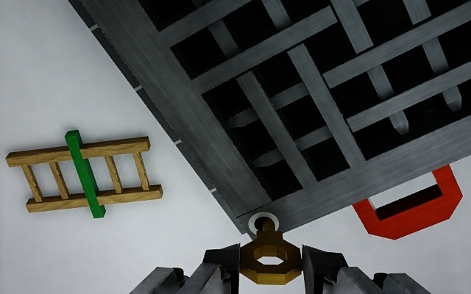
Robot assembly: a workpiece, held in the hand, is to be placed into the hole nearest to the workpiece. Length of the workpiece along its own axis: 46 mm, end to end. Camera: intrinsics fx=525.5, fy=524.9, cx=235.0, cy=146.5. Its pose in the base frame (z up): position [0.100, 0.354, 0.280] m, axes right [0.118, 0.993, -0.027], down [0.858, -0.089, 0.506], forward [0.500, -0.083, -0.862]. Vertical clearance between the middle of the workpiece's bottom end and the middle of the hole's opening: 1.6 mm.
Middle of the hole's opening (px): (263, 224)
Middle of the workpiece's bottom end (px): (268, 221)
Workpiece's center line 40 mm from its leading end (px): (270, 271)
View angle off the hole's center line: 39°
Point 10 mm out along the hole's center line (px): (264, 237)
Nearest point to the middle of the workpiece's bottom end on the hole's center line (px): (263, 226)
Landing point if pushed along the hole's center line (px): (268, 219)
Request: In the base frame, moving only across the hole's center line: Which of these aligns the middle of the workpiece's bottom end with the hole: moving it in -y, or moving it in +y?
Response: -y
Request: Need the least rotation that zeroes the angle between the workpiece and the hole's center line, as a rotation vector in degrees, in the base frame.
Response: [0, 7, 0]
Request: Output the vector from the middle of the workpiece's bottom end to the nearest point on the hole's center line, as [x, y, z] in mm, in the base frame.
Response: [2.9, -2.6, 0.0]
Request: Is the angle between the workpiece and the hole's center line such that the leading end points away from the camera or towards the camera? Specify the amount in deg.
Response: Away, 7°
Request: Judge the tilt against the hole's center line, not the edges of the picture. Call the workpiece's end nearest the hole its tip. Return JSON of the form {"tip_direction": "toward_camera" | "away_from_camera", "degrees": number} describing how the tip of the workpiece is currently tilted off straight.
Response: {"tip_direction": "away_from_camera", "degrees": 7}
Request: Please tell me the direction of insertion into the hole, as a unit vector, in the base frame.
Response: [0.00, 0.00, -1.00]
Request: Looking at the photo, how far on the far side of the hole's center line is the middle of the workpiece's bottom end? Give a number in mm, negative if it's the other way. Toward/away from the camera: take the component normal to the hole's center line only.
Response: -3
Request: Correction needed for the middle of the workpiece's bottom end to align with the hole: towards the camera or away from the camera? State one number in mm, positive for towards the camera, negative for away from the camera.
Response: -3
